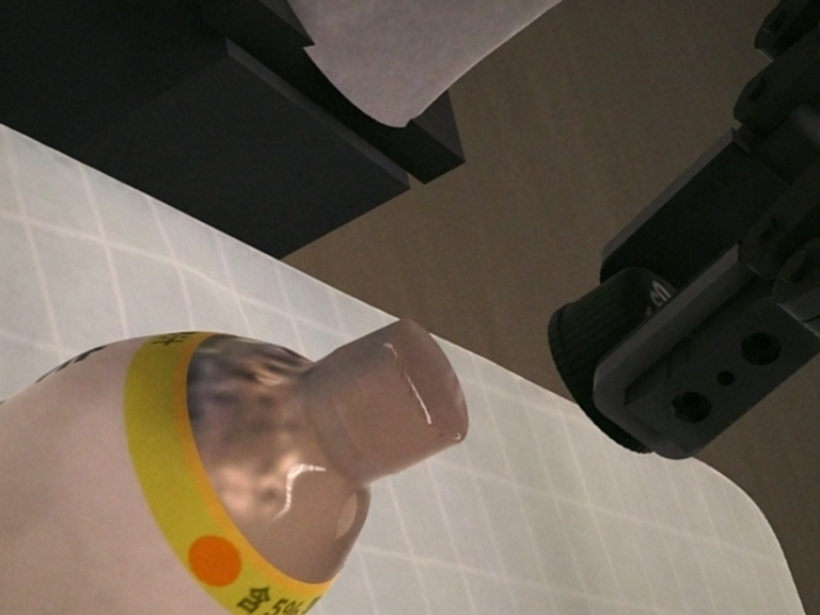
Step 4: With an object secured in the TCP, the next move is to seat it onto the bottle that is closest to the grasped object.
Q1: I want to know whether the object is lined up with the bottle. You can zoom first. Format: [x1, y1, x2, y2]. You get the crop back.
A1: [290, 185, 720, 615]
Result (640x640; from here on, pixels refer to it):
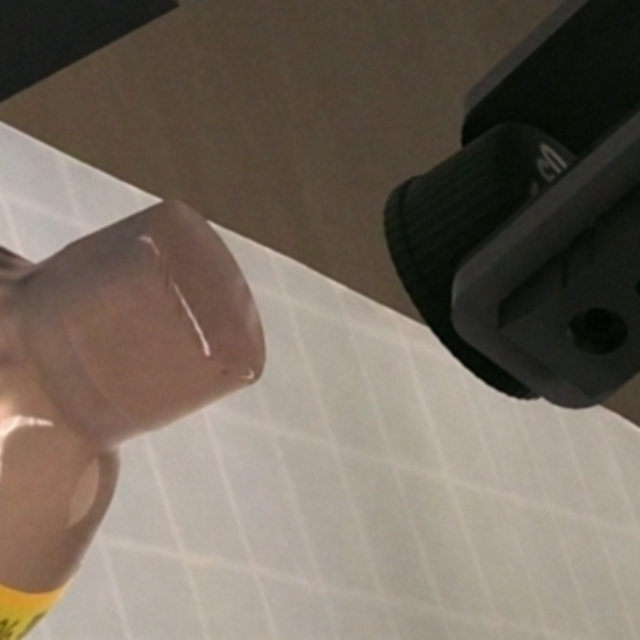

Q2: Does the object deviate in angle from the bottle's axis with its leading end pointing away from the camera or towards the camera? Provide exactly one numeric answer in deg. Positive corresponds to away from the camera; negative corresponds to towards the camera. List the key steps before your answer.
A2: Leading end at [468, 292]
10 mm back along its center line: [531, 247]
If it were straight, that would be at [541, 257]
The difference has a component of 2.5 px towards the camera
At about 2.53 px/mm, that's 2.5 / 2.53 = 1.0 mm
Its rear end leans asin(1.0 / 10) = 6° that way, so its leading end points away from the camera
Final answer: 6

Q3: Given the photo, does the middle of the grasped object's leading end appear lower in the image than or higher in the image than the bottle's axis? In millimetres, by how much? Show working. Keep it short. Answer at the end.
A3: Leading end at [468, 292], bottle at [208, 291]
Gap along the axis ≈ 27.8 mm
Pushed straight on, it lands at [275, 384]
Its miss has a component of 112.7 px down in the image
Scale that way ≈ 8.18 px/mm
Offset = 112.7 / 8.18 = 13.8 mm
Final answer: Lower, 13.8 mm

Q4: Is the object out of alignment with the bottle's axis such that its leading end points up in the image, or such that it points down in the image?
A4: Down

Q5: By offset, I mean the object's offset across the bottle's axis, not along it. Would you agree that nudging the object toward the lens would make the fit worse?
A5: No

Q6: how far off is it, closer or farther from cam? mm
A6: farther, 6.1 mm
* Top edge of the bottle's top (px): [163, 198]
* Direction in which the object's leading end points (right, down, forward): [-0.70, 0.55, 0.46]
